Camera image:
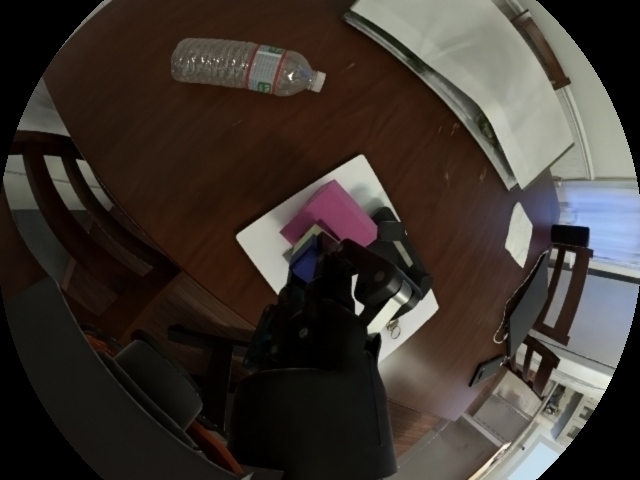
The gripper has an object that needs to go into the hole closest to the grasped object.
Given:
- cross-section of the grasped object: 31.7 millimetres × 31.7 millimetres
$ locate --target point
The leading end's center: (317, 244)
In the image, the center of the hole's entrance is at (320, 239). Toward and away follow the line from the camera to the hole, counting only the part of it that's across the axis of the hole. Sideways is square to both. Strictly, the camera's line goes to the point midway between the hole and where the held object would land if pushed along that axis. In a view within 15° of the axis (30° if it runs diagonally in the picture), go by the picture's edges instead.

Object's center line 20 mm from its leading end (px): (316, 255)
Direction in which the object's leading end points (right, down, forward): [0.06, -0.49, 0.87]
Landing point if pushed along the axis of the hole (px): (320, 239)
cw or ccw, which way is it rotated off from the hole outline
ccw
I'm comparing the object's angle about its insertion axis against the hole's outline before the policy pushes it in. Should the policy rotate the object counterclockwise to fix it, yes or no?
No.
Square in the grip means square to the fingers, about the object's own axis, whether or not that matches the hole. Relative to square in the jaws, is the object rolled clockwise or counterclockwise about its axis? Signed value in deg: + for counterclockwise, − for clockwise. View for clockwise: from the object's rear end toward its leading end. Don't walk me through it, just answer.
3
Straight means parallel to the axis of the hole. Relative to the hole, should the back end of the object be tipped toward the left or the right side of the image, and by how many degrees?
Toward the left side, 11 degrees
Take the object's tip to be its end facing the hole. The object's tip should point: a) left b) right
b
